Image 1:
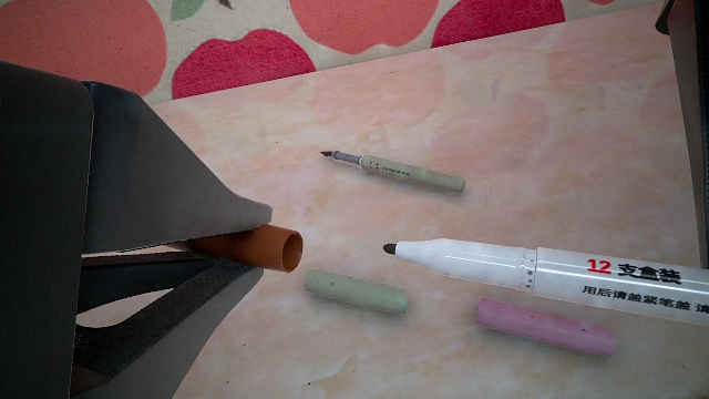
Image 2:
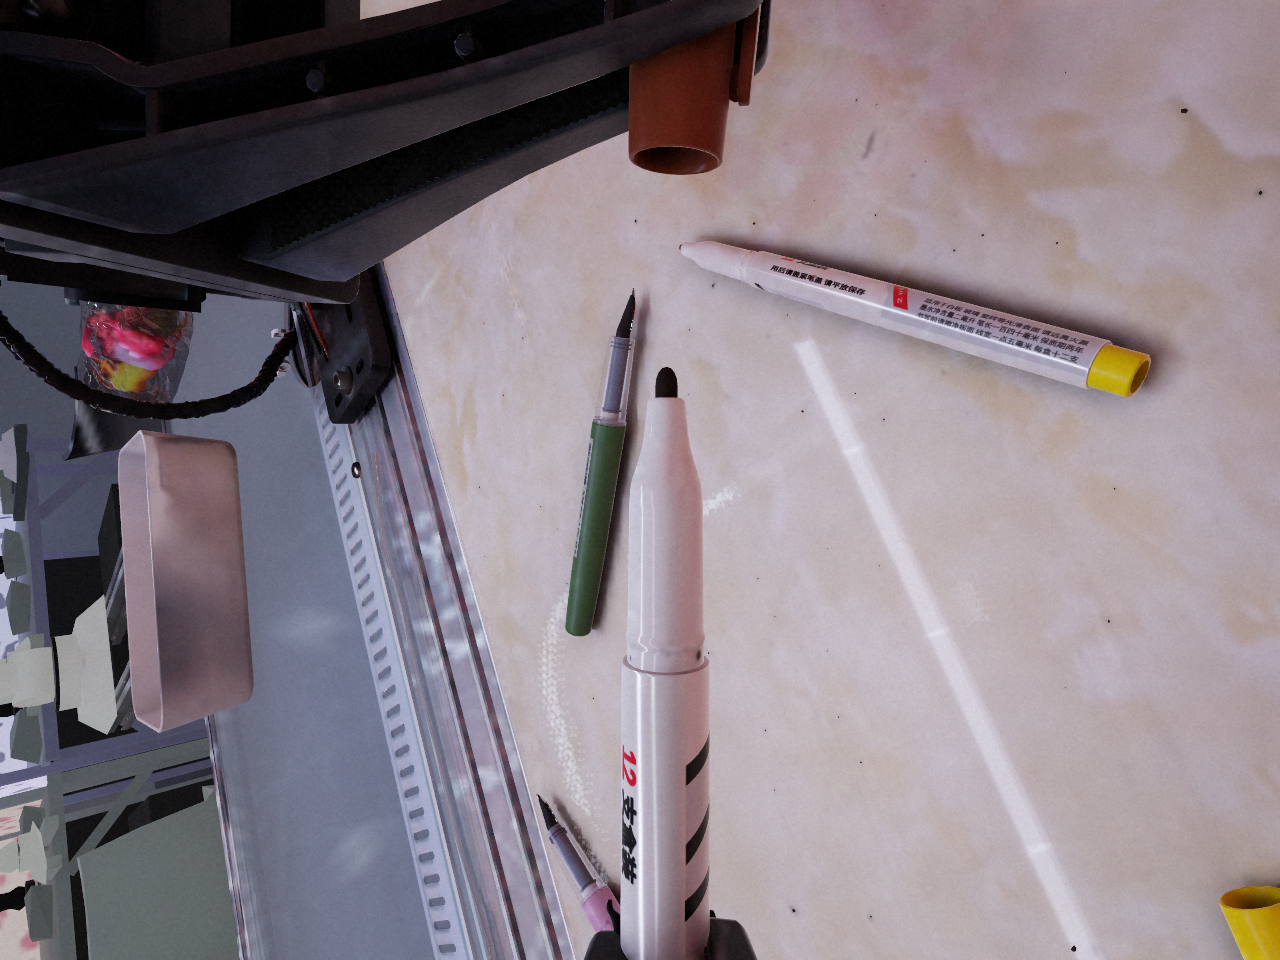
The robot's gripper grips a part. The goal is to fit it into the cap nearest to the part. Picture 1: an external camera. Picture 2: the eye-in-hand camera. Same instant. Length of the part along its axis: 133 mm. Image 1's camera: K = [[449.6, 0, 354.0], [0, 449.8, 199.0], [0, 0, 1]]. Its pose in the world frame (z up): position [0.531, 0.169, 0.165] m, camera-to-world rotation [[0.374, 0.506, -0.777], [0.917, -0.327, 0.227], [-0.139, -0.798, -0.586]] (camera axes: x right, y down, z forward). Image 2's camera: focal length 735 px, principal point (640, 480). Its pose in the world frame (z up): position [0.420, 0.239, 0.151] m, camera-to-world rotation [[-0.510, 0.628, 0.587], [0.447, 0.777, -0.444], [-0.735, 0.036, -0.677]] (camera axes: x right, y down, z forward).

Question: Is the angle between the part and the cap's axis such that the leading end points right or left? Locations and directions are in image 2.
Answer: left
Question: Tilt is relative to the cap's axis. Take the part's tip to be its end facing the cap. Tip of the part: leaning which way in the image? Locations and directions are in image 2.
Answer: Left
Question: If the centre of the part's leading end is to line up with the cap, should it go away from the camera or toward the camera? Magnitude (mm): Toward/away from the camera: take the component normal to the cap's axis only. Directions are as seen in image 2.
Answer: away, 5.3 mm
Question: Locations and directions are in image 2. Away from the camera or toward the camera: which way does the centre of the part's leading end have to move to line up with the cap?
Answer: away
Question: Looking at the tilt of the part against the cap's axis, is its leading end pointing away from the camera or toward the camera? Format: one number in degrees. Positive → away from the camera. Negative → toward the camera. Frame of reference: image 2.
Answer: 2
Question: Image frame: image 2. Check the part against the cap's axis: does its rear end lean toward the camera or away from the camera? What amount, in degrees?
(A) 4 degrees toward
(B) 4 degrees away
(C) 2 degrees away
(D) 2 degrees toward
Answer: D
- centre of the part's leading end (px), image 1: (383, 247)
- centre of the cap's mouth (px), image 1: (292, 251)
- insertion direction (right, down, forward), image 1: [-0.91, -0.13, 0.40]
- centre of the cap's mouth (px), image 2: (675, 161)
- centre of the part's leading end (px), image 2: (666, 366)
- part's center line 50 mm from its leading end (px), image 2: (665, 806)
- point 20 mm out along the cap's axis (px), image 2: (664, 340)
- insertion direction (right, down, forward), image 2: [0.06, -0.99, -0.11]
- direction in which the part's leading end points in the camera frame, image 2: [0.00, -1.00, -0.08]
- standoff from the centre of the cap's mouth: 23.3 mm
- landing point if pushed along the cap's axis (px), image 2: (679, 145)
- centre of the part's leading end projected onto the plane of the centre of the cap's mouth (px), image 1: (297, 231)
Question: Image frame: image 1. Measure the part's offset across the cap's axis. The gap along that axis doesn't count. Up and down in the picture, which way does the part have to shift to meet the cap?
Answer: Down
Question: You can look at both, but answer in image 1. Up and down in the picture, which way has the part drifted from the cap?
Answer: Up
